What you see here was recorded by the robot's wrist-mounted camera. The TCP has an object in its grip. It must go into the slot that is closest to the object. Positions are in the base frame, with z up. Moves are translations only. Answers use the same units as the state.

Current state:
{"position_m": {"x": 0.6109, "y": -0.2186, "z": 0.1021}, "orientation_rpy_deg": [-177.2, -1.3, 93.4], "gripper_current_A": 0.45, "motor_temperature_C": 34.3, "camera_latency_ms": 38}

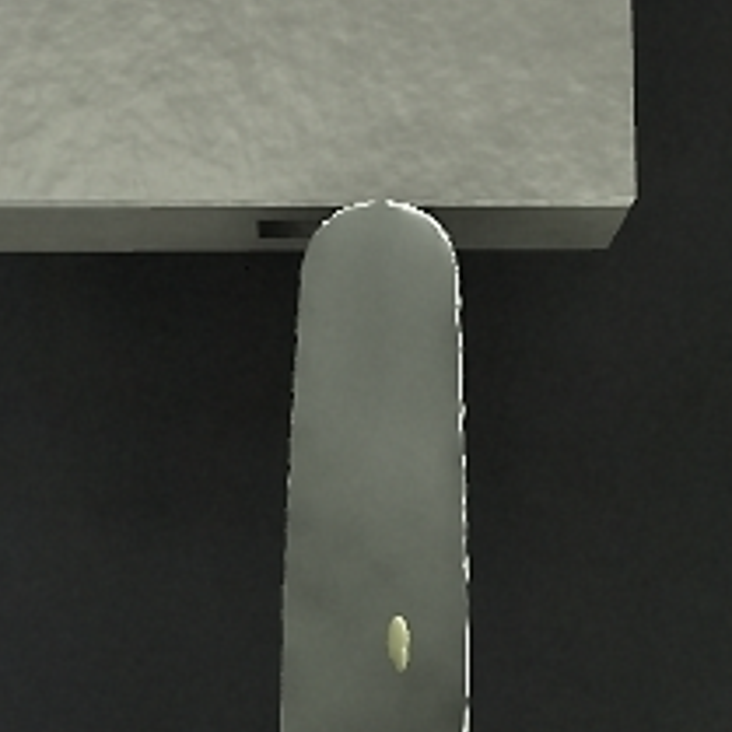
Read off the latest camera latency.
38 ms
